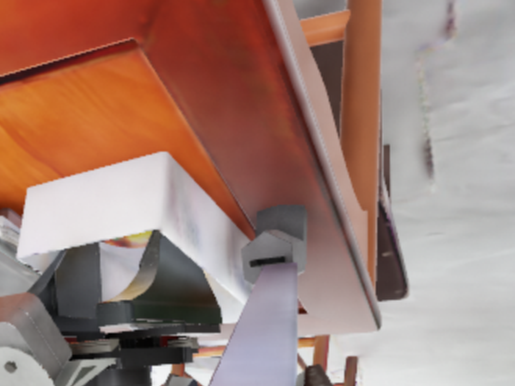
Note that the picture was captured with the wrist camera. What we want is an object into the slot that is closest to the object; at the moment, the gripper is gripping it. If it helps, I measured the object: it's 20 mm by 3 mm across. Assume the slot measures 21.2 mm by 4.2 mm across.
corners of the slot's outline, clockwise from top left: x=249, y=260, x=284, y=256, x=285, y=263, x=249, y=267
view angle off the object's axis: 6 degrees

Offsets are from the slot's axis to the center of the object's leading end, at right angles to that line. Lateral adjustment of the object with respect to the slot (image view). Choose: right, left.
Left

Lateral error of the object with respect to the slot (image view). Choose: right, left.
Right
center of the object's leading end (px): x=280, y=266

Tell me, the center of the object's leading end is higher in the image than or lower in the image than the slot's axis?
lower

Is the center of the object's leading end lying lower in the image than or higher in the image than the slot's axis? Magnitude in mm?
lower, 2.3 mm
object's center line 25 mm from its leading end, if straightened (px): x=268, y=270

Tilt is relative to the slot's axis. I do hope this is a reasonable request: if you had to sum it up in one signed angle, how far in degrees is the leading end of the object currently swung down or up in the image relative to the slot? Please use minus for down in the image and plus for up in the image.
+2°

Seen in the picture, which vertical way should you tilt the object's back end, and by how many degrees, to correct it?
Up, 2°
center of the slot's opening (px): x=267, y=261
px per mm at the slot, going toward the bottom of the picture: 1.8
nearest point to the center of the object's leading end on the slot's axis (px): x=266, y=262
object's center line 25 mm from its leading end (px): x=278, y=271
